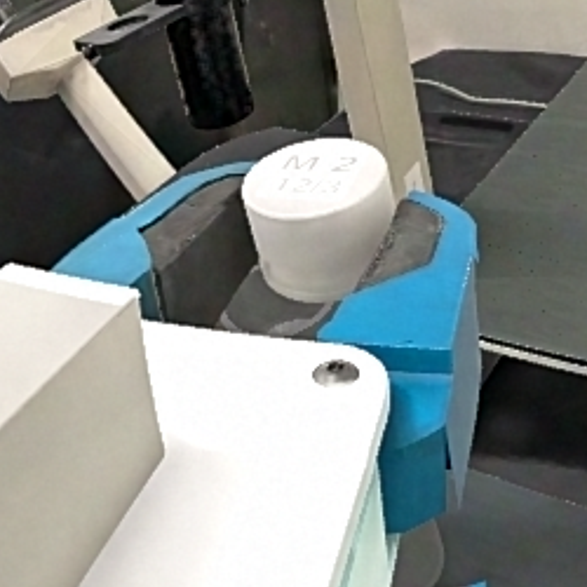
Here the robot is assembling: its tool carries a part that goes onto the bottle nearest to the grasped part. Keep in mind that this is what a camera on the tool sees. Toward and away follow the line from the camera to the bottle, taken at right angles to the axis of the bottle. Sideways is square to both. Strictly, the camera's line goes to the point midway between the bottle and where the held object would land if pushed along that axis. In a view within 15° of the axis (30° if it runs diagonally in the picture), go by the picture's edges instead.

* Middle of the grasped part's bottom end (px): (332, 254)
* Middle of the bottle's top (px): (277, 296)
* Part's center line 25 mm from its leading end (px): (314, 179)
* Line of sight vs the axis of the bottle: 52°
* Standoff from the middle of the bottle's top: 5 mm
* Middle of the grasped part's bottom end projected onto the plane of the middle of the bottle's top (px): (335, 266)
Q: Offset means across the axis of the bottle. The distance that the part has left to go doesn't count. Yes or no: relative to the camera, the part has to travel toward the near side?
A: Yes
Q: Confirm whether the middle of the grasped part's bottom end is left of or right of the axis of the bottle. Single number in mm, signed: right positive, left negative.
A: +19
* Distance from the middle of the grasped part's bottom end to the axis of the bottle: 19 mm
